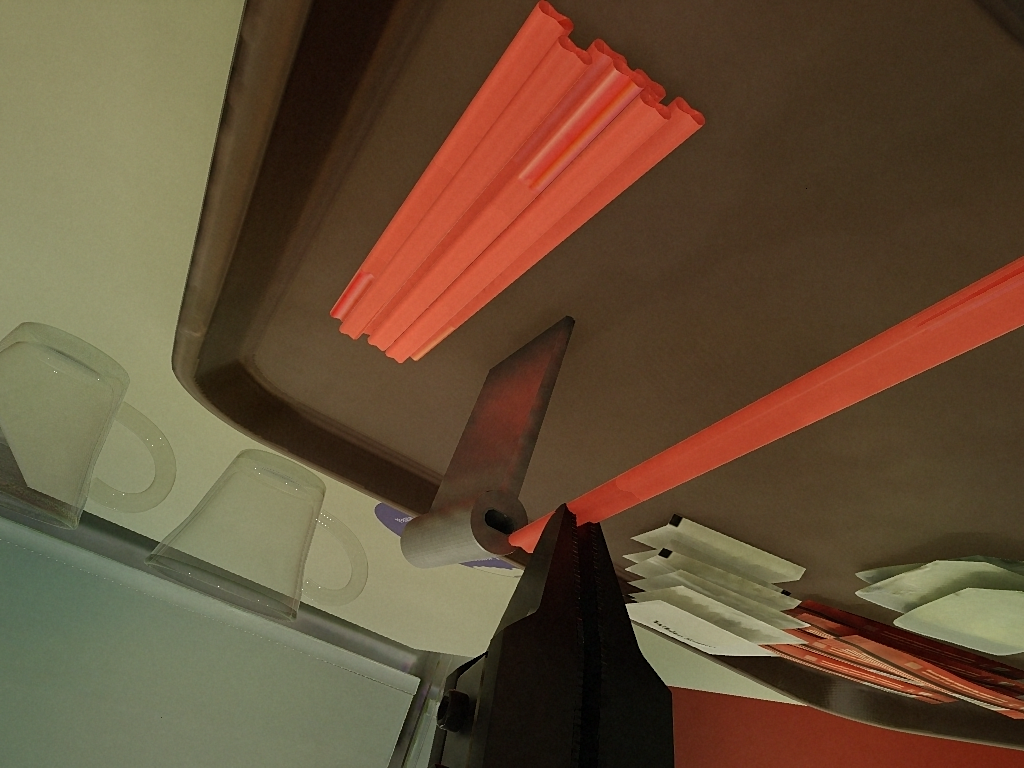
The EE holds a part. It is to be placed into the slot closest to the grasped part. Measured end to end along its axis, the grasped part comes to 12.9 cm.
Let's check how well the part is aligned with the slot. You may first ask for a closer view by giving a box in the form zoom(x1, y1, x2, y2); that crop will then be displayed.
zoom(460, 500, 580, 620)
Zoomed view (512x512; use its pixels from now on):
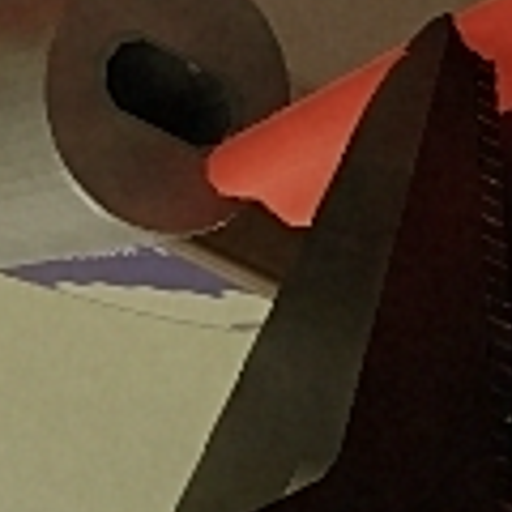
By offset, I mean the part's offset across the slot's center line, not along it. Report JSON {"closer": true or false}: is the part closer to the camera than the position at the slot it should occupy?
{"closer": false}
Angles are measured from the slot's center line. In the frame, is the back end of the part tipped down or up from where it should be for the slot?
up
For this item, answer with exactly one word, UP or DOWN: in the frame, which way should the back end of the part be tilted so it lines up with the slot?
DOWN
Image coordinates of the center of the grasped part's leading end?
[263, 184]
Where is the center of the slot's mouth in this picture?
[169, 93]
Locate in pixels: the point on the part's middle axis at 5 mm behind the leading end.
[307, 163]
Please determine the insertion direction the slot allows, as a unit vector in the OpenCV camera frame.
[-0.46, 0.28, 0.84]
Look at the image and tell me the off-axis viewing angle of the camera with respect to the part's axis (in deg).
28.5
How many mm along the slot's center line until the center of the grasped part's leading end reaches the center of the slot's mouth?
2 mm
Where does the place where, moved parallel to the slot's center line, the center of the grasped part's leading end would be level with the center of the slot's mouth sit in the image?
[245, 188]
